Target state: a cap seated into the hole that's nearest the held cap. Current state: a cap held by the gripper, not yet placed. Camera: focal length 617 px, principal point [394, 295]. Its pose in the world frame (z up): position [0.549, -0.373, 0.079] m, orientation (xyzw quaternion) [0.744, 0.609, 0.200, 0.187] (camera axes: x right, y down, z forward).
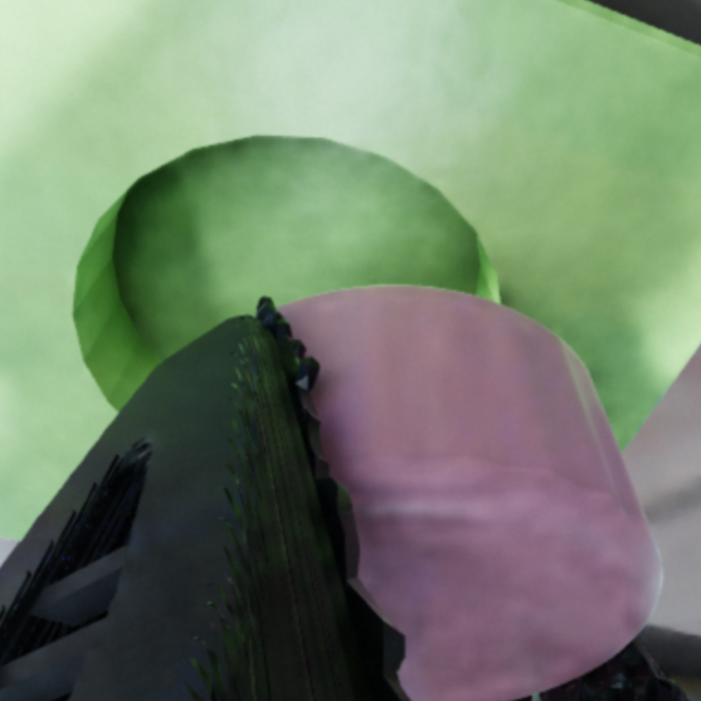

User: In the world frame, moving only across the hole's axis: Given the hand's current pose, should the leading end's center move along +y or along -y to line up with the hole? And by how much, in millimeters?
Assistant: -y, 9 mm

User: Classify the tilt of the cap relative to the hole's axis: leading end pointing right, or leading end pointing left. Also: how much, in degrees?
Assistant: 0°

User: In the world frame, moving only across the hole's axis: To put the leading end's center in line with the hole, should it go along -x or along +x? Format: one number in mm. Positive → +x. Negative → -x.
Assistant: -11

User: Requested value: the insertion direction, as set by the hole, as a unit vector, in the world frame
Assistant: [0.00, 0.00, -1.00]

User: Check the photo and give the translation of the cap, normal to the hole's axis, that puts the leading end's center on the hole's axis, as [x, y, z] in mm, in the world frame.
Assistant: [-11.3, -9.5, 0.0]

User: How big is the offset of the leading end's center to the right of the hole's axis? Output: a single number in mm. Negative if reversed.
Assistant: 12

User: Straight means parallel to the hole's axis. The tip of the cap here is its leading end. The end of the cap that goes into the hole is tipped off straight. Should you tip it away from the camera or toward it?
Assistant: away

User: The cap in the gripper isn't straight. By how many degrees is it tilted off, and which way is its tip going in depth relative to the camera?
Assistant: 10°, tip toward the camera

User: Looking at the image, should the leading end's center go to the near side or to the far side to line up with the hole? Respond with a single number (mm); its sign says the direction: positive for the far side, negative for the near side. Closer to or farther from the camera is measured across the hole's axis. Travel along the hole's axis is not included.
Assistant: -9

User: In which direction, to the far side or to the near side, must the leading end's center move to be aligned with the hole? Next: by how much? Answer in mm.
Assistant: Near side, 9 mm
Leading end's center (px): [385, 431]
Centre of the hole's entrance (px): [295, 341]
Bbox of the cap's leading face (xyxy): [176, 276, 587, 532]
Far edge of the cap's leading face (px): [376, 532]
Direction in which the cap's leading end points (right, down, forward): [-0.05, -0.66, 0.75]
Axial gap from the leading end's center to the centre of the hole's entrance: 8 mm
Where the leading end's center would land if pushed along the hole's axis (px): [381, 392]
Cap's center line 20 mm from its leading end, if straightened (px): [396, 570]
